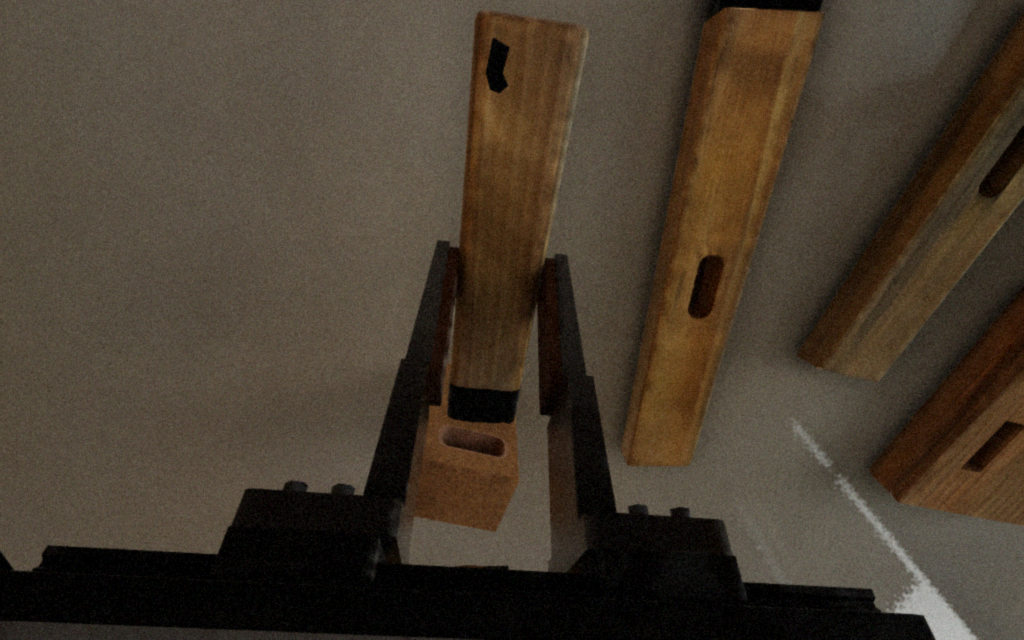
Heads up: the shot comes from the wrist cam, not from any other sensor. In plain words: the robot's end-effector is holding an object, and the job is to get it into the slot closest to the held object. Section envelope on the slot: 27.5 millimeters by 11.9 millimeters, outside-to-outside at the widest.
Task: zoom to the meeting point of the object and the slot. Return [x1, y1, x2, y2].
[350, 200, 680, 530]
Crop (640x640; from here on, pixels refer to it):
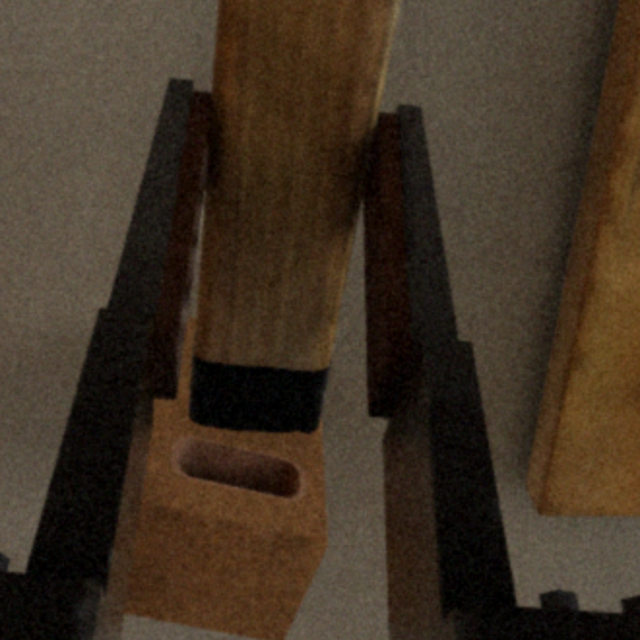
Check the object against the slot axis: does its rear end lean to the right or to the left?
left
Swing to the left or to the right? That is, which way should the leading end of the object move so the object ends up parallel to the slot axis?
left
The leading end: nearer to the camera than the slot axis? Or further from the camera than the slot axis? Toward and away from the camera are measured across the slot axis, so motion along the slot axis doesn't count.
nearer
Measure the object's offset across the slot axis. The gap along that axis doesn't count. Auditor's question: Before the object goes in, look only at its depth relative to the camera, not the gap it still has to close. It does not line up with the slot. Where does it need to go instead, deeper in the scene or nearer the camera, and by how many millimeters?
Deeper in the scene, 7 mm
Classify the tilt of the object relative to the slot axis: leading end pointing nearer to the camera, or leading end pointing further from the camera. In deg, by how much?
10° further
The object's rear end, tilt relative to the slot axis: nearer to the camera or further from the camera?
nearer
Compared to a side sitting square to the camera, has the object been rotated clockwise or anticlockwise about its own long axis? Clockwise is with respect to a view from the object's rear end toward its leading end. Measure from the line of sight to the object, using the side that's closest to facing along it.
anticlockwise
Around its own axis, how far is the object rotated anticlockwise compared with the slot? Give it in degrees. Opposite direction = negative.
1
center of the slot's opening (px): (239, 467)
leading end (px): (254, 414)
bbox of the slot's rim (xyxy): [178, 439, 299, 497]
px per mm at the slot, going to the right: 4.6
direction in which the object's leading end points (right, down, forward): [-0.13, 0.80, 0.59]
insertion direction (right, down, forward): [-0.31, 0.84, 0.45]
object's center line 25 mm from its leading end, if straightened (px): (291, 316)
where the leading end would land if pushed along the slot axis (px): (227, 485)
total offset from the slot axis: 7 mm
